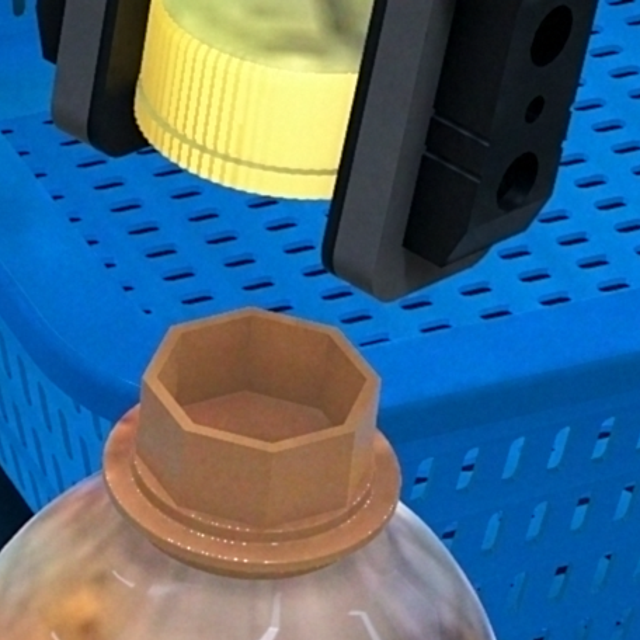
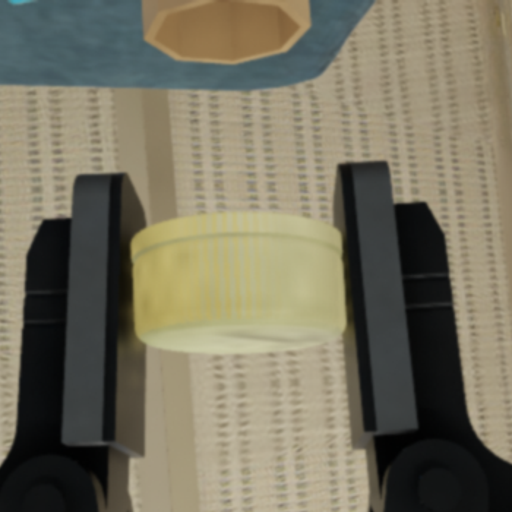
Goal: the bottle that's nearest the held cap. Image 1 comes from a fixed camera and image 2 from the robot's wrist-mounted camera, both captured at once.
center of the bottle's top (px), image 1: (262, 377)
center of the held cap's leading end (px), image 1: (283, 124)
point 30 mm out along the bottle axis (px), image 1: (284, 140)
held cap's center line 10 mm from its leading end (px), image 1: (295, 37)
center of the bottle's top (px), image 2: (226, 33)
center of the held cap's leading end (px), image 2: (237, 242)
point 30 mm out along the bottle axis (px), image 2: (238, 229)
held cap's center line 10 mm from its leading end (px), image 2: (239, 310)
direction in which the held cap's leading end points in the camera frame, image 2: [-0.03, -0.97, 0.24]
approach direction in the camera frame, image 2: [-0.06, -0.99, 0.15]
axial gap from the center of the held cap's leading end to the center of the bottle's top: 31.9 mm
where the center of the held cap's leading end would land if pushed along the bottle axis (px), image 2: (225, 33)
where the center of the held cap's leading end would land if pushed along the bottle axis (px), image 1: (260, 376)

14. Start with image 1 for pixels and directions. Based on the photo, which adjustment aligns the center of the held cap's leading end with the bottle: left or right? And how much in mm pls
right, 0.2 mm

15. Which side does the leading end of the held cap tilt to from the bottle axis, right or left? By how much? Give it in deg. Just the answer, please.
left, 2°

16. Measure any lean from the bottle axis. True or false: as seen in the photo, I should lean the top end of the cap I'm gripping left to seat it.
True

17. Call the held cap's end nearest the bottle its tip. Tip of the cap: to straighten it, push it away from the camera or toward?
Away
